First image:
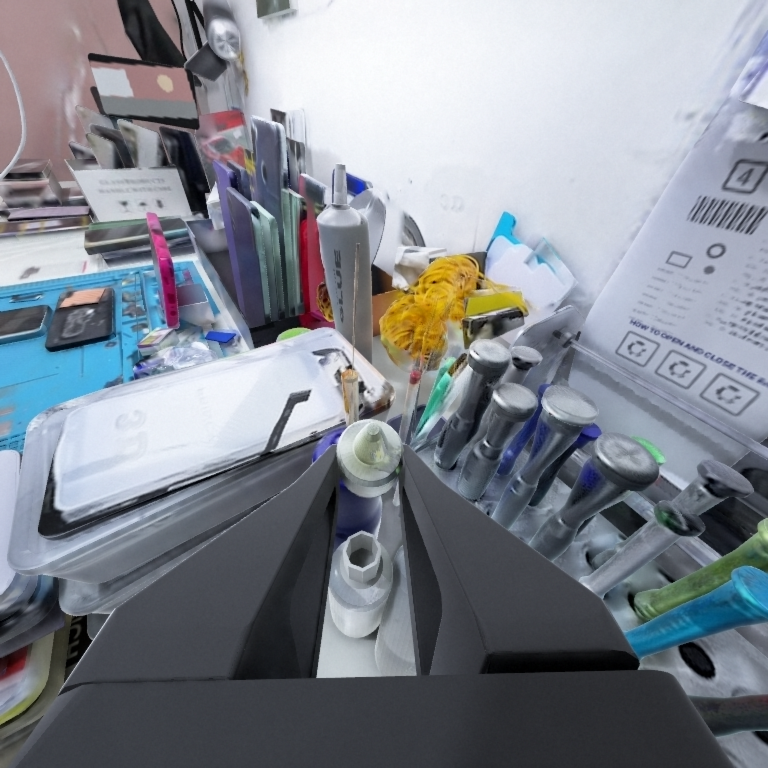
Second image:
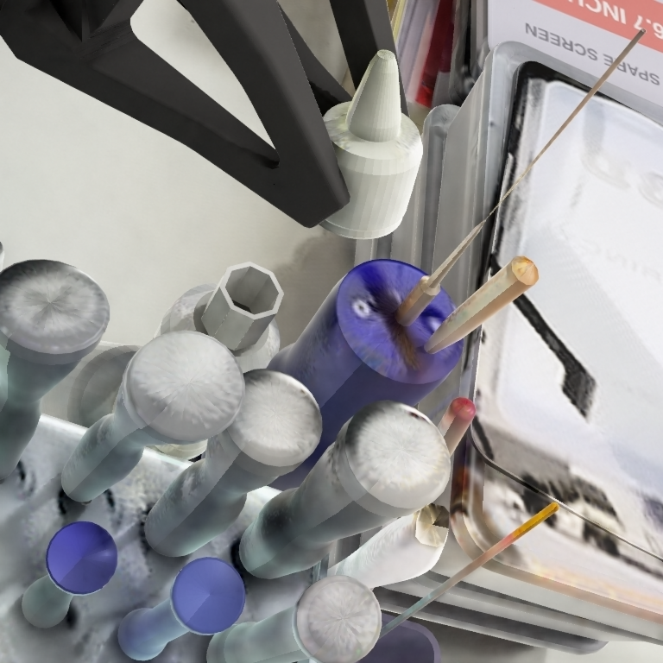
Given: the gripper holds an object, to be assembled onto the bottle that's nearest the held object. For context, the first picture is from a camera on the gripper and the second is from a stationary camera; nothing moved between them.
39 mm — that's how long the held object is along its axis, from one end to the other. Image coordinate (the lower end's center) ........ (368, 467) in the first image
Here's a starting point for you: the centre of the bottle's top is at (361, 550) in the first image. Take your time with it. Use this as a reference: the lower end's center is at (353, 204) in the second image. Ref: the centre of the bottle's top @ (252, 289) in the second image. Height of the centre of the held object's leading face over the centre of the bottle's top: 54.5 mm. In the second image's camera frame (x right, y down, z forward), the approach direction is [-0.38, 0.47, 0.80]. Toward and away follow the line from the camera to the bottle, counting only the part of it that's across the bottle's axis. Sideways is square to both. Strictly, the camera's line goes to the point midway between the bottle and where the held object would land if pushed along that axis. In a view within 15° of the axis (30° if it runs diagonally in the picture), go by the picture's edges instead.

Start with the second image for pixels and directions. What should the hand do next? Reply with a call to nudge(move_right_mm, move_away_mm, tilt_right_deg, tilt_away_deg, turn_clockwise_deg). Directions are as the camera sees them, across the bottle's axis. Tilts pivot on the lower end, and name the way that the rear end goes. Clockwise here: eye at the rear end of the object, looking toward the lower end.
nudge(-9.3, 4.8, 16, -4, 0)

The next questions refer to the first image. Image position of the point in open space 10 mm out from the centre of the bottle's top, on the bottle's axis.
(361, 541)

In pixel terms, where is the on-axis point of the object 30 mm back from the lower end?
(369, 439)

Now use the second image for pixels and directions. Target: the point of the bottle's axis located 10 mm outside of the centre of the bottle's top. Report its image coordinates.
(264, 270)

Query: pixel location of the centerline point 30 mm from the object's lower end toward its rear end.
(380, 93)

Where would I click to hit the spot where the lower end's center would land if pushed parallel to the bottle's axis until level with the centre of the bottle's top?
(273, 320)

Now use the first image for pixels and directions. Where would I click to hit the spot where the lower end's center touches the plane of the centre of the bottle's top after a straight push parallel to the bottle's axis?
(366, 528)
